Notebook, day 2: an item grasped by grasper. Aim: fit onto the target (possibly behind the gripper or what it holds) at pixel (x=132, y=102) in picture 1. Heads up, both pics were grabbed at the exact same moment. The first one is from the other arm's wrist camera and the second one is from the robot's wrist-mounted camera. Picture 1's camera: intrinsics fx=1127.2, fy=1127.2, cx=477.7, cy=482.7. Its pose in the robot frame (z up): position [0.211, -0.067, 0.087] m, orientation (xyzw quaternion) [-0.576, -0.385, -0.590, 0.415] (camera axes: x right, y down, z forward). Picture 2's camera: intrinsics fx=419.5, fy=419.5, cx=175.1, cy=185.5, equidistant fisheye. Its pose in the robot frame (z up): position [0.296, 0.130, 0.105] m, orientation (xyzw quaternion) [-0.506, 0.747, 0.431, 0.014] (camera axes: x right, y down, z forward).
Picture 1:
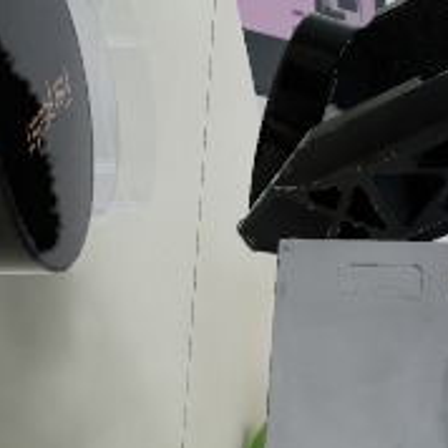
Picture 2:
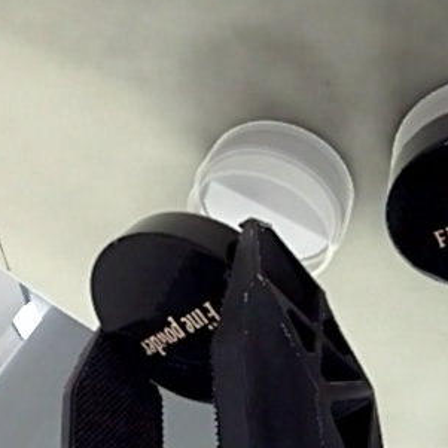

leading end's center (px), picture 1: (286, 134)
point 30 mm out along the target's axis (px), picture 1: (270, 100)
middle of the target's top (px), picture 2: (257, 232)
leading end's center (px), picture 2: (198, 303)
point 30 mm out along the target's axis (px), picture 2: (218, 311)
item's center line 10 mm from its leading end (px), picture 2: (180, 328)
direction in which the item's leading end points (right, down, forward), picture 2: [0.48, -0.37, 0.79]
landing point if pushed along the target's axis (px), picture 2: (246, 215)
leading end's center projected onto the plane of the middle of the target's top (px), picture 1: (136, 135)
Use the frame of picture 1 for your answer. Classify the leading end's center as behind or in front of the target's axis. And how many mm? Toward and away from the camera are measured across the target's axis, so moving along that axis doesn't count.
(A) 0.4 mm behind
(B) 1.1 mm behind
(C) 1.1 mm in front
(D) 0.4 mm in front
B
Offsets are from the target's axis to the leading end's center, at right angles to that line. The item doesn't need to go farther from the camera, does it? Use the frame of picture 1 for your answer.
No, it doesn't.
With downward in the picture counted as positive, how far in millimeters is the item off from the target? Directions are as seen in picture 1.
+7.1 mm
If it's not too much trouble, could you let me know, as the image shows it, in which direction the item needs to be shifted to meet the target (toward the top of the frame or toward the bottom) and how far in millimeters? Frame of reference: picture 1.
Toward the top of the frame, 7.1 mm
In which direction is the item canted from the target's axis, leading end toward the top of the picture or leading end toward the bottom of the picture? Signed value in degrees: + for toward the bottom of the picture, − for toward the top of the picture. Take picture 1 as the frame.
-17
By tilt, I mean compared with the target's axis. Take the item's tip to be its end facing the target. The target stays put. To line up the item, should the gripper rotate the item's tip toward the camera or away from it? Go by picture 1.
Rotate the tip 6° toward the camera.
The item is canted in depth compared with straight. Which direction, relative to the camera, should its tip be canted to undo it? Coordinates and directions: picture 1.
Toward the camera
